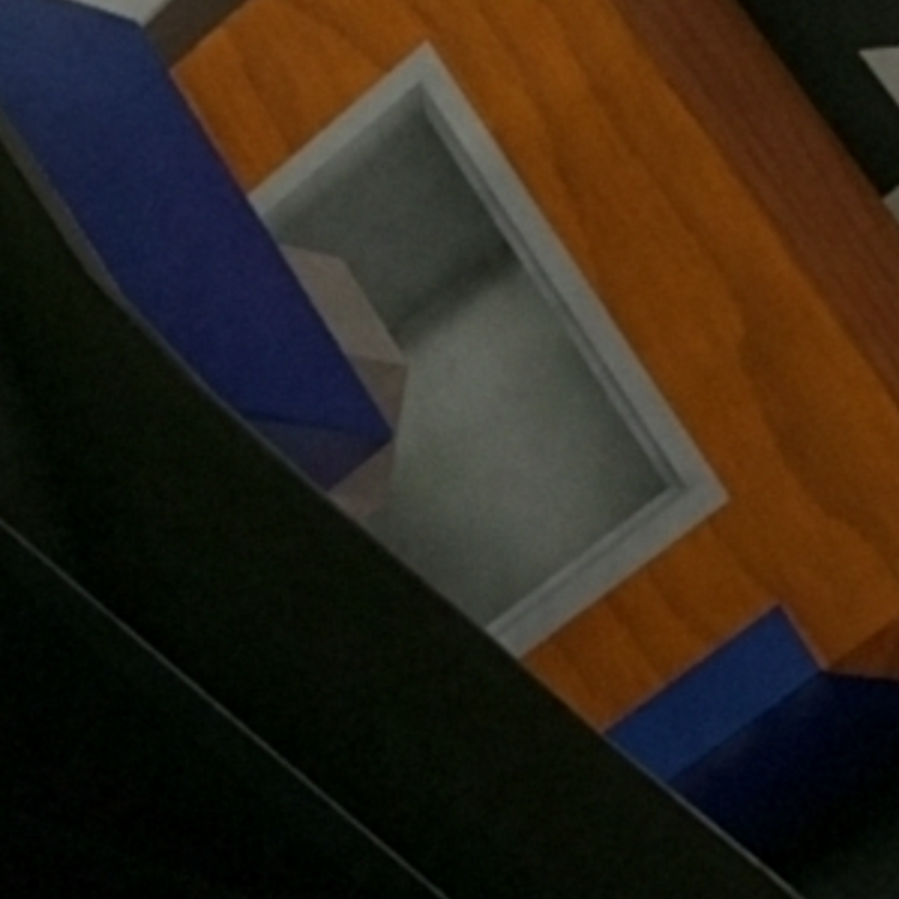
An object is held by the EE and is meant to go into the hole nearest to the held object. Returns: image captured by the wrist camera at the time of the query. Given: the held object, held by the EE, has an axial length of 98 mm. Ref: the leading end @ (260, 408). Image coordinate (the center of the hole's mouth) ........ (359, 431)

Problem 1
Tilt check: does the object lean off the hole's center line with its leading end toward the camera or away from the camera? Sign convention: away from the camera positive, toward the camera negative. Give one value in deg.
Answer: 1
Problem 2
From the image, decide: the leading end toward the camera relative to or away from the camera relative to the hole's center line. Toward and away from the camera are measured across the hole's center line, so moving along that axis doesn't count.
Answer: toward
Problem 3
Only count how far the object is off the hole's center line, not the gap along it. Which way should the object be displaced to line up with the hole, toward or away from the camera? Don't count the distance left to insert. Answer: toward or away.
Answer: away
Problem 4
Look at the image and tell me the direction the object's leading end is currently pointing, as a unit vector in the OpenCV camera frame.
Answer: [0.58, 0.16, 0.80]
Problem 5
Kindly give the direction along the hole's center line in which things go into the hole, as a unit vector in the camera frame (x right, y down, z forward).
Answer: [0.59, 0.18, 0.78]
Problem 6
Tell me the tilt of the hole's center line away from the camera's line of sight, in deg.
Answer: 31°
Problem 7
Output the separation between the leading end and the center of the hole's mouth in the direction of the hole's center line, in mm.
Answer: 16 mm
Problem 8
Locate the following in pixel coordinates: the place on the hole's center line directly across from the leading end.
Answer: (228, 405)
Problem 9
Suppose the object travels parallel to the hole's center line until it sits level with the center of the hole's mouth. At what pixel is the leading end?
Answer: (390, 434)
